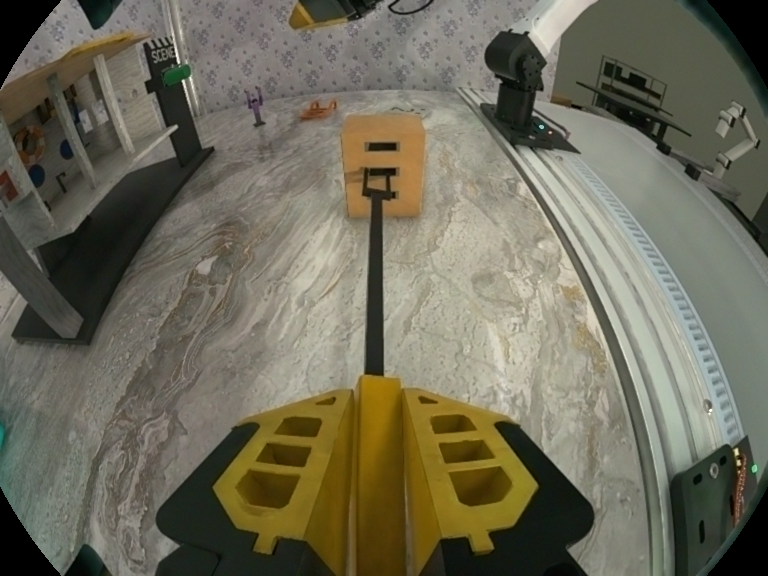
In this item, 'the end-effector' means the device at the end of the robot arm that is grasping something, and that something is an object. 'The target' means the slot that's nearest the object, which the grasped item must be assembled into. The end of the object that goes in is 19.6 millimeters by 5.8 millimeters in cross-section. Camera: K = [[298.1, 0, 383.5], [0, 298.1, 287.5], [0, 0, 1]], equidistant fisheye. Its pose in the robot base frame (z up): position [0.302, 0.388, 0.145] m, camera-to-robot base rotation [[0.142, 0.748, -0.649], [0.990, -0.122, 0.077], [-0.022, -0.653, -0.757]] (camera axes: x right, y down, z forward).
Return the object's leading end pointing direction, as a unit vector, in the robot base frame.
[-0.99, 0.13, -0.01]
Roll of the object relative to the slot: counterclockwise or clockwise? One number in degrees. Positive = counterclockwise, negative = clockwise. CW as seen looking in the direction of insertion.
-13
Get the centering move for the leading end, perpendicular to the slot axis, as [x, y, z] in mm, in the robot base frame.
[0.5, 3.9, 0.0]
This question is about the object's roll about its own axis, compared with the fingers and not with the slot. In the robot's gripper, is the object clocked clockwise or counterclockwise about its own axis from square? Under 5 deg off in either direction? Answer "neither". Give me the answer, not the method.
clockwise
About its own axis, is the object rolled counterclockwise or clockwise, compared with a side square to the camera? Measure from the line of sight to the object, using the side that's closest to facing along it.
clockwise
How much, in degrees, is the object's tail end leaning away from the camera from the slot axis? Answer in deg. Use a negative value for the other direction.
-1
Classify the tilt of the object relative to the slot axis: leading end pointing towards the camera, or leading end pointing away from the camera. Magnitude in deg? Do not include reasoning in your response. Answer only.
1 deg away
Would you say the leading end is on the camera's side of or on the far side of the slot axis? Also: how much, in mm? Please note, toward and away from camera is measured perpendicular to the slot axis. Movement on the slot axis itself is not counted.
0 mm
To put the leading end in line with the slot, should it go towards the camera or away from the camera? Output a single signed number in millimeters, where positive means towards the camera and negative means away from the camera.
0
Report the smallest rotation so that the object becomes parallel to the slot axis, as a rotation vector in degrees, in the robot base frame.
[0, 1, 0]
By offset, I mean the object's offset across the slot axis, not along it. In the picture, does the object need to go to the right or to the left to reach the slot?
It needs to go to the right.
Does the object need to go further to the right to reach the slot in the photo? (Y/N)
Y
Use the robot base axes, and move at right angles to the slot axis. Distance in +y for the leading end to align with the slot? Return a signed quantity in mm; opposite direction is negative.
4
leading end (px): (377, 172)
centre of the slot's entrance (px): (382, 171)
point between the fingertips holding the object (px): (377, 393)
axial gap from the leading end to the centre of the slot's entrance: 0 mm
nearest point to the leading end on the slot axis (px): (382, 172)
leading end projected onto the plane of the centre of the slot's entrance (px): (377, 172)
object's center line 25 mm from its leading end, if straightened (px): (376, 188)
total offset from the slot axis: 4 mm
